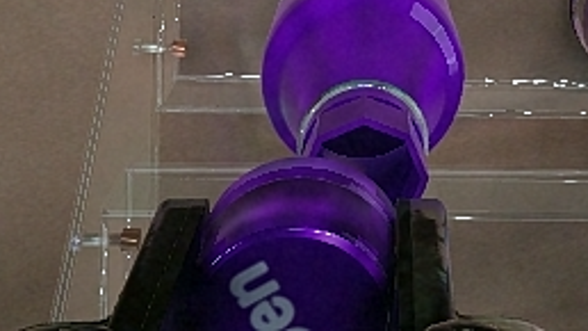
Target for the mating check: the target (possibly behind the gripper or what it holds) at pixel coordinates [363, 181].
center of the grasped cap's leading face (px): x=303, y=250
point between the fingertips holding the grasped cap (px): x=304, y=266
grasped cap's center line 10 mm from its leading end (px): x=297, y=290
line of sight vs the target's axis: 23°
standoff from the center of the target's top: 41.6 mm
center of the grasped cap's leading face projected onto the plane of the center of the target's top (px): x=315, y=143
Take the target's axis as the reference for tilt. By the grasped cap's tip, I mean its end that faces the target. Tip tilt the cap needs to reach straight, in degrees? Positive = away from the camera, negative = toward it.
+5°
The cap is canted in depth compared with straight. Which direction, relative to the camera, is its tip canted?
Toward the camera
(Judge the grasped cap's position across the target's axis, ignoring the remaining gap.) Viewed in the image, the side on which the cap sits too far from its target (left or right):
Left
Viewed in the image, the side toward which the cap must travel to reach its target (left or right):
Right
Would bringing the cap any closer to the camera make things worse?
Yes
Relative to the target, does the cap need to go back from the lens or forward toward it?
Back from the lens, 6.9 mm.
